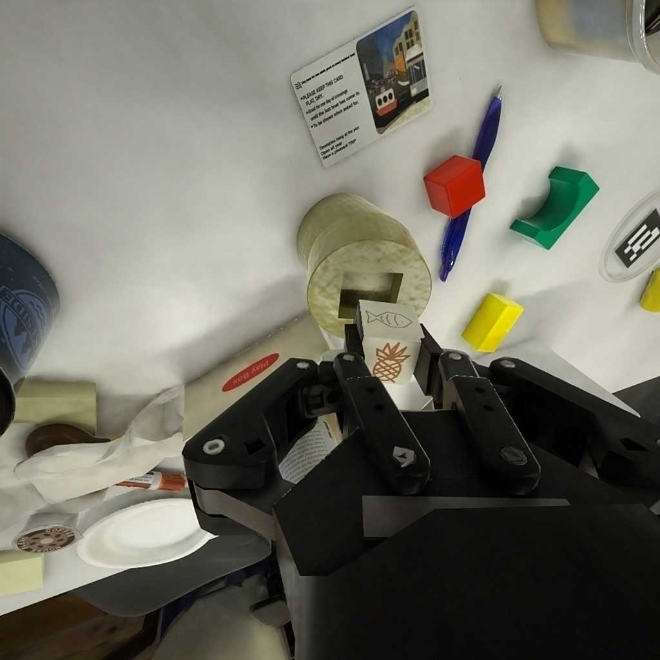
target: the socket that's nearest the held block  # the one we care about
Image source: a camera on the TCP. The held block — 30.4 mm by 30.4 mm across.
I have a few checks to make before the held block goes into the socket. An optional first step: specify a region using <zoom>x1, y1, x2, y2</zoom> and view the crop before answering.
<zoom>310, 220, 490, 400</zoom>
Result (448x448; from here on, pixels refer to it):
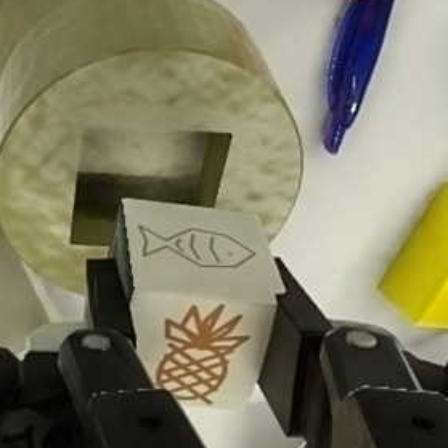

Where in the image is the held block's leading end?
(173, 259)

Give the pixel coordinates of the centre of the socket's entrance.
(146, 192)

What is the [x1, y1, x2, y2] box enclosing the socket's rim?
[69, 126, 233, 249]

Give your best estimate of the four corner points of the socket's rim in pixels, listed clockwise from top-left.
(81, 126), (233, 132), (203, 249), (69, 245)

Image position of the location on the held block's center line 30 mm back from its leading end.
(193, 352)

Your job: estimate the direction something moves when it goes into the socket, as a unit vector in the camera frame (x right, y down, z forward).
[-0.03, -0.66, 0.75]

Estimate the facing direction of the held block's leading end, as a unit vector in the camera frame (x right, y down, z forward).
[-0.01, -0.62, 0.78]

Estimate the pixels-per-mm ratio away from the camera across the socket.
3.3

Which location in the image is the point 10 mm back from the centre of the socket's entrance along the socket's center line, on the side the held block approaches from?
(151, 216)

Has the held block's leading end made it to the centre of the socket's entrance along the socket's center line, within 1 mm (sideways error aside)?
no

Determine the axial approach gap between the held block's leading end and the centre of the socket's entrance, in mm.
22.7 mm

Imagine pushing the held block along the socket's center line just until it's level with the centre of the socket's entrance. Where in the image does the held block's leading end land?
(160, 200)

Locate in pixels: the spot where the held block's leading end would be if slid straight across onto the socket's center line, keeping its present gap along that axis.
(158, 250)

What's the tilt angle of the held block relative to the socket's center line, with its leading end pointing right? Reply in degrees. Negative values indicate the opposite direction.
0

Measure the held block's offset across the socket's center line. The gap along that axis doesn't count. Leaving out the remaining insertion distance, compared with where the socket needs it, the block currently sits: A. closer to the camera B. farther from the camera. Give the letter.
B

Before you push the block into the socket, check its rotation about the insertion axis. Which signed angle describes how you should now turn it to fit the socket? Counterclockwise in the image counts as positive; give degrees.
+4°

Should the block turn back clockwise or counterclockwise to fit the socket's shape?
counterclockwise

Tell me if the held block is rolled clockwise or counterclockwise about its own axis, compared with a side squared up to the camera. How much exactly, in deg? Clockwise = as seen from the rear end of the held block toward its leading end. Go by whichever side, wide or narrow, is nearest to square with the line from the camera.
clockwise, 23 degrees

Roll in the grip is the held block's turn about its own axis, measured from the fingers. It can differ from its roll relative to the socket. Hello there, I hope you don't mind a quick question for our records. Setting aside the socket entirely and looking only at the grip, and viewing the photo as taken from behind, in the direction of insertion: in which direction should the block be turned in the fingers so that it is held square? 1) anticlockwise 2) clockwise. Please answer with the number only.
1
